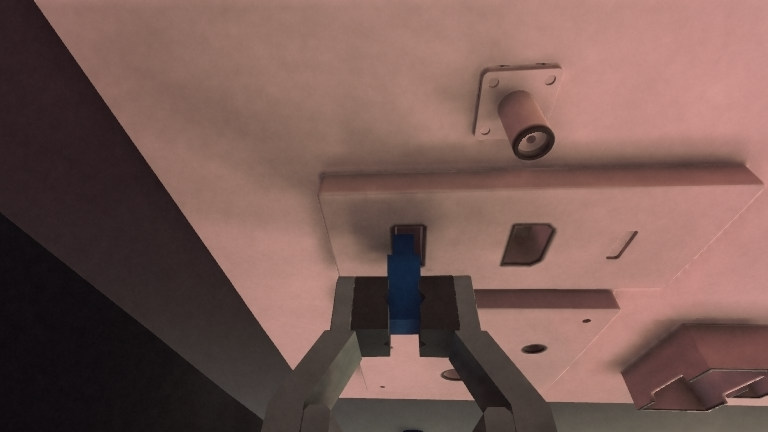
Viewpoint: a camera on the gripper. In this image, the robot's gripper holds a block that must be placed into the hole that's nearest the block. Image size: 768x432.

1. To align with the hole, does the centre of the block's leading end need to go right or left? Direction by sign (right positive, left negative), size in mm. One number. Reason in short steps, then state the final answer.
Leading end at [403, 251], hole at [409, 247]
Gap along the axis ≈ 0.2 mm
Pushed straight in, it lands at [403, 250]
Its miss has a component of 5.3 px left
Scale that way ≈ 3.11 px/mm
Offset = 5.3 / 3.11 = 1.7 mm
Answer: 1.7
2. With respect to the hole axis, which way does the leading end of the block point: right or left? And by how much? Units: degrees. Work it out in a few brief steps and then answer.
Leading end at [403, 251]
20 mm back along its center line: [405, 308]
If it were straight, that would be at [404, 307]
The difference has a component of 0.8 px right
At about 3.51 px/mm, that's 0.8 / 3.51 = 0.2 mm
Its rear end leans asin(0.2 / 20) = 1° that way, so its leading end points left
Answer: Left, 1°
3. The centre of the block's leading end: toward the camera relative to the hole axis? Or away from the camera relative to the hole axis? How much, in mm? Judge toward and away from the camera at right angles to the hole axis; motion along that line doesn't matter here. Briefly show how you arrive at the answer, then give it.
Leading end at [403, 251], hole at [409, 247]
Gap along the axis ≈ 0.2 mm
Pushed straight in, it lands at [403, 250]
Its miss has a component of 3.4 px away from the camera
Scale that way ≈ 1.89 px/mm
Offset = 3.4 / 1.89 = 1.8 mm
Answer: Away, 1.8 mm
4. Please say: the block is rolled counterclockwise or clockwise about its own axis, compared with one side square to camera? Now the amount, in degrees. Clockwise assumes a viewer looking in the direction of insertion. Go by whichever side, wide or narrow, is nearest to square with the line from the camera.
Counterclockwise, 1°
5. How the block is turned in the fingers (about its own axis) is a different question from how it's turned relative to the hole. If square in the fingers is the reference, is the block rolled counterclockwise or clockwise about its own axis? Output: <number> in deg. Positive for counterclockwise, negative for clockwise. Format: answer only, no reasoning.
1
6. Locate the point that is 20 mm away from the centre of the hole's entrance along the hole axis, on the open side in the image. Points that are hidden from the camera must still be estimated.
[410, 304]
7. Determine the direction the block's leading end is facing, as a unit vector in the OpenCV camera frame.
[0.02, -0.74, 0.67]
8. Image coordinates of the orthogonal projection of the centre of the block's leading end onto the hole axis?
[409, 248]
